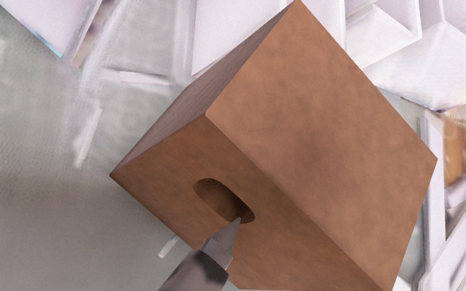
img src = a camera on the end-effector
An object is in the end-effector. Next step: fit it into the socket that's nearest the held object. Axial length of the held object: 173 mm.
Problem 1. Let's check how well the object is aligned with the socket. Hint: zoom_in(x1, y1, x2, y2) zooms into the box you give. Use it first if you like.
zoom_in(160, 111, 340, 291)
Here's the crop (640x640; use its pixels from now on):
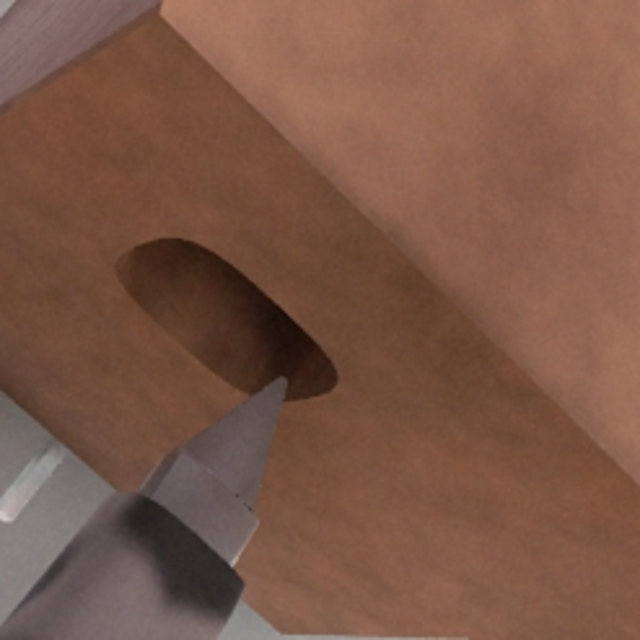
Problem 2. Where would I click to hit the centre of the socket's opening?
(223, 323)
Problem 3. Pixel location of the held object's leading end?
(284, 378)
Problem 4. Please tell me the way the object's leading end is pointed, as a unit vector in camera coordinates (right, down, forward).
[0.52, -0.68, 0.51]
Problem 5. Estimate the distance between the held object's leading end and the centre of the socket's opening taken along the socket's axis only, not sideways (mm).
1 mm
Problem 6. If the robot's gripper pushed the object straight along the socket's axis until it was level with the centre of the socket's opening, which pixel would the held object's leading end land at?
(290, 368)
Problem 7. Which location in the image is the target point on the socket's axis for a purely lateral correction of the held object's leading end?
(216, 333)
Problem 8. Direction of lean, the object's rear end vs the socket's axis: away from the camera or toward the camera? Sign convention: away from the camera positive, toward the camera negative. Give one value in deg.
+0.9
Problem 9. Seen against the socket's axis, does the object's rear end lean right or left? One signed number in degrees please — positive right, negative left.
-1.5
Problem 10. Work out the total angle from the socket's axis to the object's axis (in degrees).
1.7°
